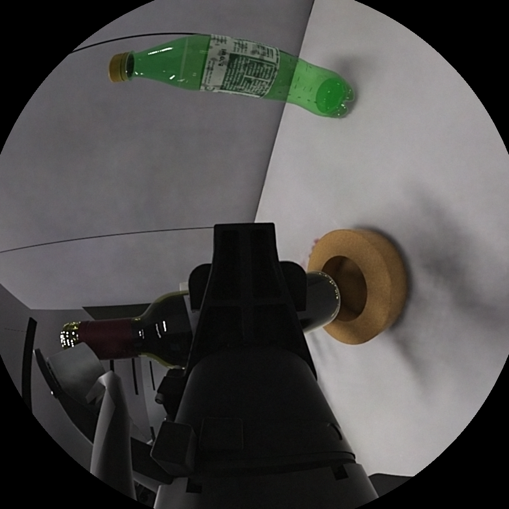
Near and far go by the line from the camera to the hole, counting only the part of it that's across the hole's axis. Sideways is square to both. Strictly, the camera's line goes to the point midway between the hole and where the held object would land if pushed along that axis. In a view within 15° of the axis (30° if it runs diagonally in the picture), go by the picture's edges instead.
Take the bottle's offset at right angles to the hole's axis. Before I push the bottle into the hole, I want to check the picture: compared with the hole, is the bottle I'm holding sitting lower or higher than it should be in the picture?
lower
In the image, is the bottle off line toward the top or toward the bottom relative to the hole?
Toward the bottom
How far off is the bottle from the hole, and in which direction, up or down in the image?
2.0 mm down
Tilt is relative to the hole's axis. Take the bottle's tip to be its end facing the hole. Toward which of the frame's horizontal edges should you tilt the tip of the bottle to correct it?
Toward the bottom edge
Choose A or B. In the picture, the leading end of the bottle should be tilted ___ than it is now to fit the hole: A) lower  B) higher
A
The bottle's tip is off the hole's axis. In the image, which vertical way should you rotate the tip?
Down
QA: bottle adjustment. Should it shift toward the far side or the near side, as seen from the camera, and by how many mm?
Near side, 28.1 mm
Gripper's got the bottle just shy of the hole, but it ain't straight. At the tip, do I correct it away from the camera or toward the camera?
Toward
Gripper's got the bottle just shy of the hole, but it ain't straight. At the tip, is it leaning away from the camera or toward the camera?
Away
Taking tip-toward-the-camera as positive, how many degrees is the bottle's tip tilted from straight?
-7.7 degrees
